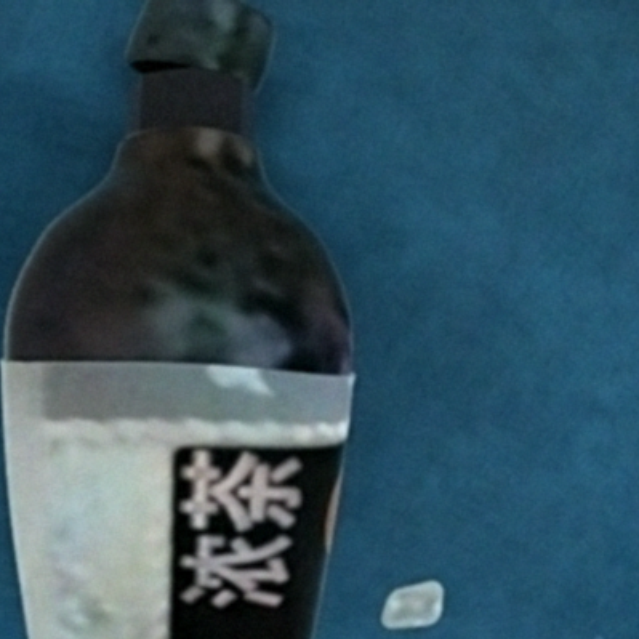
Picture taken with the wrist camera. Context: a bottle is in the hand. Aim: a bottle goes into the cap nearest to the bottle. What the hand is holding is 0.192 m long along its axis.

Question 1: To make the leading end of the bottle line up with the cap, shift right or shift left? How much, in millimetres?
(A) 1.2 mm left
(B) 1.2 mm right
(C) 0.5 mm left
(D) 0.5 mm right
A
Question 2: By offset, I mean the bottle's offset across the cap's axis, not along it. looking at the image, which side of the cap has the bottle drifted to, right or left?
right
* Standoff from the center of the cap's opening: 5.9 mm
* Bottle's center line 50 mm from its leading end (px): (180, 335)
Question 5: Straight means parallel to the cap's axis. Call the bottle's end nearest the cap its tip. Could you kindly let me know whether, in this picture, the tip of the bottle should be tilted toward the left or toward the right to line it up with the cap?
The tip should be tilted toward the right.
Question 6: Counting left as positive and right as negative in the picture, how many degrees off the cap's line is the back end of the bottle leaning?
-13°
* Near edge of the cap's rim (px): (194, 65)
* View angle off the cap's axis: 77°
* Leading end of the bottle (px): (191, 91)
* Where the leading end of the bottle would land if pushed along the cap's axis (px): (201, 65)
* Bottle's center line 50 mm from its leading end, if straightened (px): (122, 321)
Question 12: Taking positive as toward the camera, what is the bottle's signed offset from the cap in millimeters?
+13.7 mm
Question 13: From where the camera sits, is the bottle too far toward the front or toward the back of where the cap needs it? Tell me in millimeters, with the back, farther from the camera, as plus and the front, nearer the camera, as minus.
-13.7 mm
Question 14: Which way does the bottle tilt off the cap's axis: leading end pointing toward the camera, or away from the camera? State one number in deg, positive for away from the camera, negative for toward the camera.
13
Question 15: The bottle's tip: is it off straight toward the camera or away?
Away, by 13°.
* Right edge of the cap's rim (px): (248, 94)
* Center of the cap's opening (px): (190, 77)
